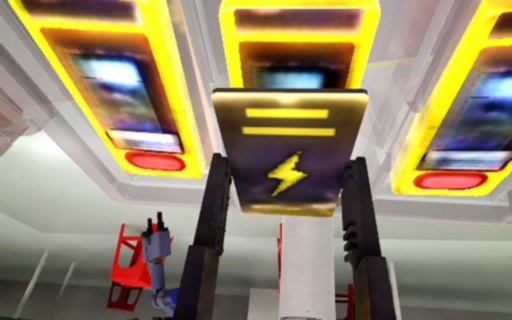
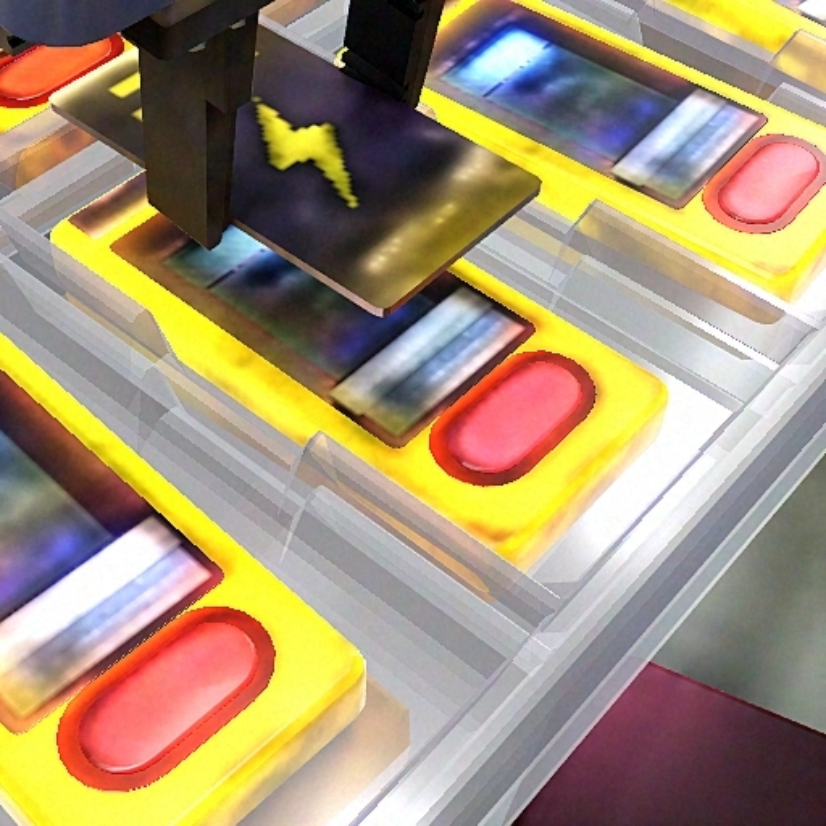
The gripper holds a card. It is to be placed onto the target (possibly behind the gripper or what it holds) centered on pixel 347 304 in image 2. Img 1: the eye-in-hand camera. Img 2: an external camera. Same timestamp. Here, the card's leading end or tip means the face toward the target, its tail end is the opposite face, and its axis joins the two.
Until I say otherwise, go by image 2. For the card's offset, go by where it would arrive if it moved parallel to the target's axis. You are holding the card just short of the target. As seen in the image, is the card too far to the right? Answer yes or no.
No
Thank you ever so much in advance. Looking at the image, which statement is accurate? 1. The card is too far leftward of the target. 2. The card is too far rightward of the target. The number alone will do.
1
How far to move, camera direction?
9.1 mm toward the camera.
